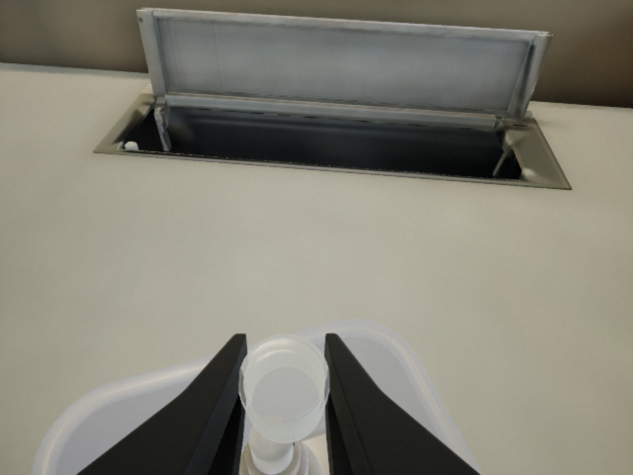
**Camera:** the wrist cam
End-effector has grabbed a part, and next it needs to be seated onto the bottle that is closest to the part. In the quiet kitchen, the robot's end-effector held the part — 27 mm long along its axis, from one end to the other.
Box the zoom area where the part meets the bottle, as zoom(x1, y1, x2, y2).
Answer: zoom(200, 235, 440, 475)
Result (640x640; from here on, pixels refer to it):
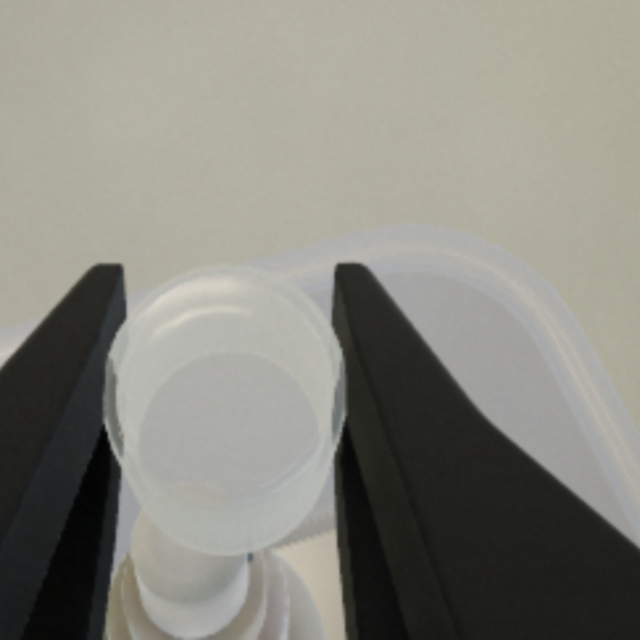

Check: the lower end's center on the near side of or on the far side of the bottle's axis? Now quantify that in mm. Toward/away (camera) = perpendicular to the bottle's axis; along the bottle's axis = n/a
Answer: 2 mm to the far side

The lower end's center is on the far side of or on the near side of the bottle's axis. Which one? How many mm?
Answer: 2 mm to the far side

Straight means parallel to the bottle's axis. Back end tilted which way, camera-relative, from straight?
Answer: Toward the camera.

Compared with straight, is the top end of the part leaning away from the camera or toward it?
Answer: Toward
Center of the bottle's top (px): (188, 536)
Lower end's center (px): (229, 444)
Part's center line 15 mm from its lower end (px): (227, 411)
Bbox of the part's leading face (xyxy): [126, 342, 330, 555]
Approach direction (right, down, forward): [-0.03, 0.71, 0.70]
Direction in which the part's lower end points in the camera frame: [-0.05, 0.53, 0.85]
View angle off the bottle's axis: 21 deg
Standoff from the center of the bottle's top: 19 mm
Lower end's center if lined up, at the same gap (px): (180, 467)
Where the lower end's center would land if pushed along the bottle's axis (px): (233, 514)
